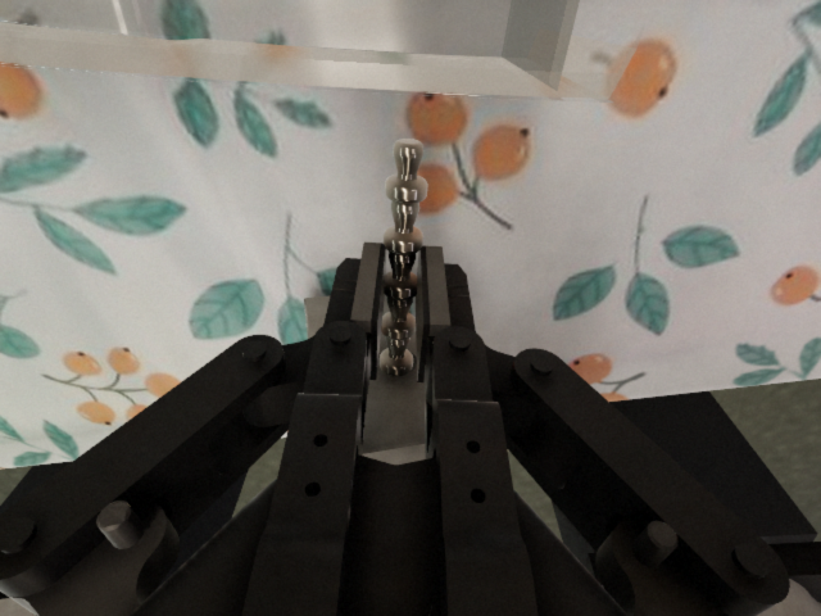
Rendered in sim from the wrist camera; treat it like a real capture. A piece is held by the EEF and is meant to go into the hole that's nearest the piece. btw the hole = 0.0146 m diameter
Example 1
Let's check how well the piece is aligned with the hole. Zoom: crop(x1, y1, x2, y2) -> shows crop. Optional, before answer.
crop(320, 250, 510, 440)
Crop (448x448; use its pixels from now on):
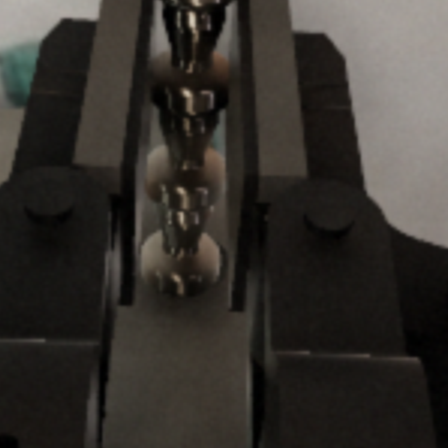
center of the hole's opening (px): (184, 261)
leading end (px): (179, 276)
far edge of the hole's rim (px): (185, 232)
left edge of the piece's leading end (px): (140, 274)
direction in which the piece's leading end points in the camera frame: [-0.06, 0.83, 0.55]
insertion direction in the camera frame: [-0.05, 0.84, 0.54]
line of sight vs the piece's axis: 49 degrees
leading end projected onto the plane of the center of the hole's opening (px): (179, 283)
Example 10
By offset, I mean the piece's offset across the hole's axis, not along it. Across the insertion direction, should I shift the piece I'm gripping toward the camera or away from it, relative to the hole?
I should shift it away from the camera.
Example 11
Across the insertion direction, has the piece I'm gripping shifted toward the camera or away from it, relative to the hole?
It has shifted toward the camera.
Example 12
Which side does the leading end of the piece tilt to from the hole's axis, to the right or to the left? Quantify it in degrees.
left, 1 degree
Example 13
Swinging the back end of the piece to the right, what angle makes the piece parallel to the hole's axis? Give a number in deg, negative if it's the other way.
-1
